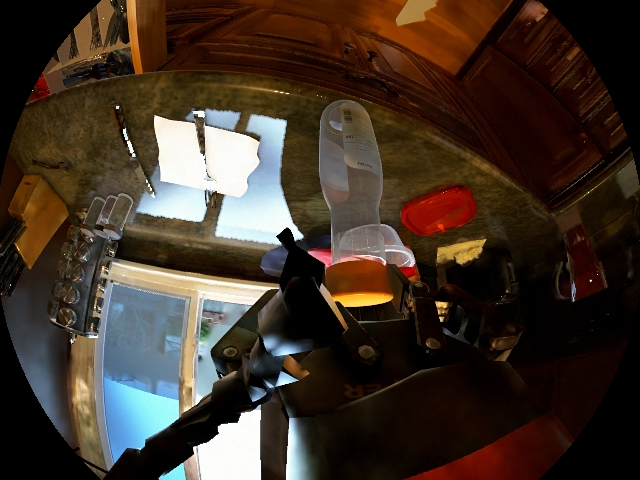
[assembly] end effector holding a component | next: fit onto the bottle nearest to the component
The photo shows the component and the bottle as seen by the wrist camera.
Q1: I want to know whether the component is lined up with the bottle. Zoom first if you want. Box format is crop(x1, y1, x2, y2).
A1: crop(280, 240, 410, 370)
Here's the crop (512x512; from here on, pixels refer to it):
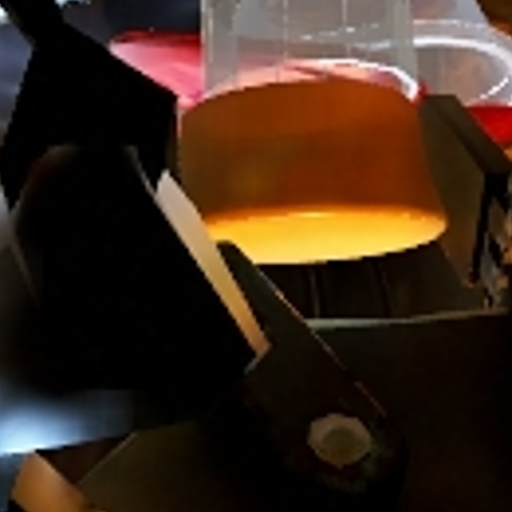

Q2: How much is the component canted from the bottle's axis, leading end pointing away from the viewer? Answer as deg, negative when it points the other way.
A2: -0.2

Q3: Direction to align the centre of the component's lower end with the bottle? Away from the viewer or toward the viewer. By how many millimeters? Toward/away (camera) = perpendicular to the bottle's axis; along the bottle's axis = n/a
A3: Hard to tell from this view: probably between 6 mm toward and 5 mm away. I'd look again from closer, or from another side.
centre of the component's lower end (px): (298, 120)
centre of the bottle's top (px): (311, 99)
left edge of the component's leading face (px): (180, 127)
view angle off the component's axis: 72.6°
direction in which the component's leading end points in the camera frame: [0.00, -0.90, 0.43]

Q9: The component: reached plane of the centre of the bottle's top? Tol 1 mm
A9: no
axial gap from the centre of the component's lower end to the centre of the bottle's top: 3 mm
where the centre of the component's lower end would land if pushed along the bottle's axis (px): (297, 105)
